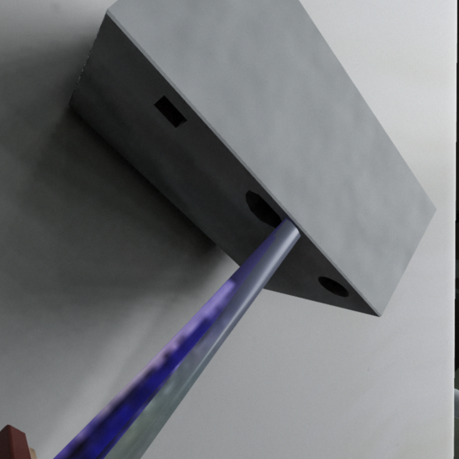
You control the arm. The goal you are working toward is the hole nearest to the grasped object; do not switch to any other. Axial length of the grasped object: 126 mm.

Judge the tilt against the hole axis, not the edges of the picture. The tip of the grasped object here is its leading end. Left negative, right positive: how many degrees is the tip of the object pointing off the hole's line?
6°
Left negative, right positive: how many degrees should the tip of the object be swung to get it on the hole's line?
-6°
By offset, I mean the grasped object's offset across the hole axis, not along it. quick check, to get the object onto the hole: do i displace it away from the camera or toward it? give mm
away from the camera, 4.5 mm
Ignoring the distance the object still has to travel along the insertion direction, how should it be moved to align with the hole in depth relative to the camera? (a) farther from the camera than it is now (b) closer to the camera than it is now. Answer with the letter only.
a
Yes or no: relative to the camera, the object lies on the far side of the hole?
No
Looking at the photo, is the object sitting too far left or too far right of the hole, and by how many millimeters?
Too far right, 7.5 mm
